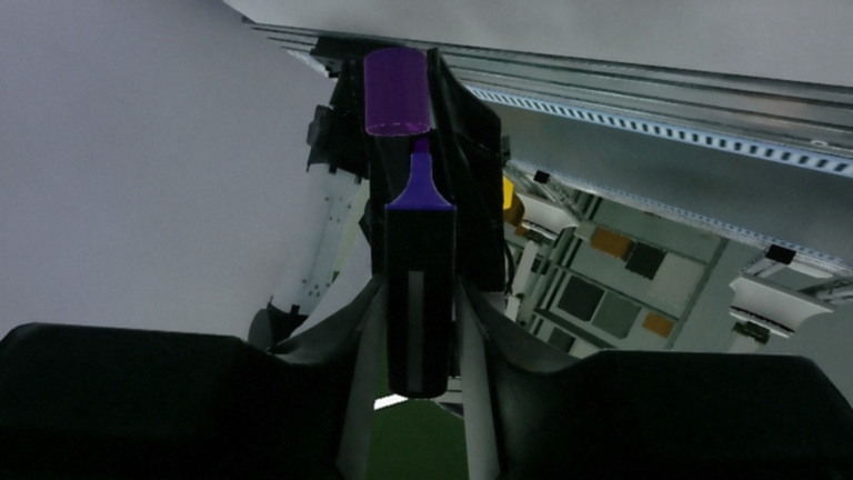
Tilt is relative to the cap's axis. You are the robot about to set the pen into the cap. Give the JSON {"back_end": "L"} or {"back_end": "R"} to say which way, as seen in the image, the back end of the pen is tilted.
{"back_end": "L"}
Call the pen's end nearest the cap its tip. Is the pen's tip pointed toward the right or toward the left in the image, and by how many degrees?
Toward the right, 2.9°
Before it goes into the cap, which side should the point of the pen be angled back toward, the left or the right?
It should be angled back toward the left.
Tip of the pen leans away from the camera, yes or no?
No
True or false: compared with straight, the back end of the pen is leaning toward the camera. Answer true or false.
false
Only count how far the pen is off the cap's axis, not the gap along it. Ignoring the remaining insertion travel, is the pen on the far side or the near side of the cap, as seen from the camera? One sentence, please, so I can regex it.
It is on the near side.
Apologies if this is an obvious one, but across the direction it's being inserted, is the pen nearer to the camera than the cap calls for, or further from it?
nearer
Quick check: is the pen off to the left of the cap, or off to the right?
It's off to the right.
